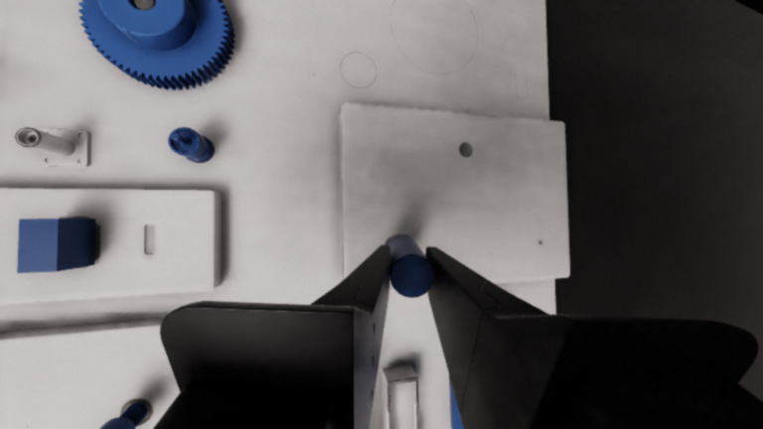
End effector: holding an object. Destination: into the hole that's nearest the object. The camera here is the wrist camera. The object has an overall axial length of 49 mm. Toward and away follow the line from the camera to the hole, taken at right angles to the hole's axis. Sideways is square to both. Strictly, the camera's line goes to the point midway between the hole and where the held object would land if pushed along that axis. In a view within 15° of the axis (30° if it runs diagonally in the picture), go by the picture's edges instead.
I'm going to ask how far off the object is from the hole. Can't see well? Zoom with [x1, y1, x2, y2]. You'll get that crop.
[360, 190, 480, 310]
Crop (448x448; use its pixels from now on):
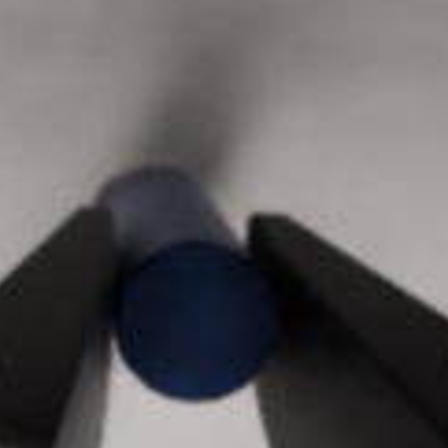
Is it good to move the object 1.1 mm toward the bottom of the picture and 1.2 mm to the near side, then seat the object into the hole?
No. Swing the object's rear end 10° toward the top of the picture and 10° to the far side, pivoting on its leading end. Then make that move, and slide it straight in.
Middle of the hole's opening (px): (145, 221)
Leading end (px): (159, 218)
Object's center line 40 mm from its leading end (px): (189, 295)
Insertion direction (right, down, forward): [-0.22, 0.03, 0.98]
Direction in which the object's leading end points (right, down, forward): [0.01, -0.07, 1.00]
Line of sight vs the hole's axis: 17°
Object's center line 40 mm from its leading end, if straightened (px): (271, 257)
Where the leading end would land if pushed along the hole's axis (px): (154, 216)
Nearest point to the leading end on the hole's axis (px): (150, 222)
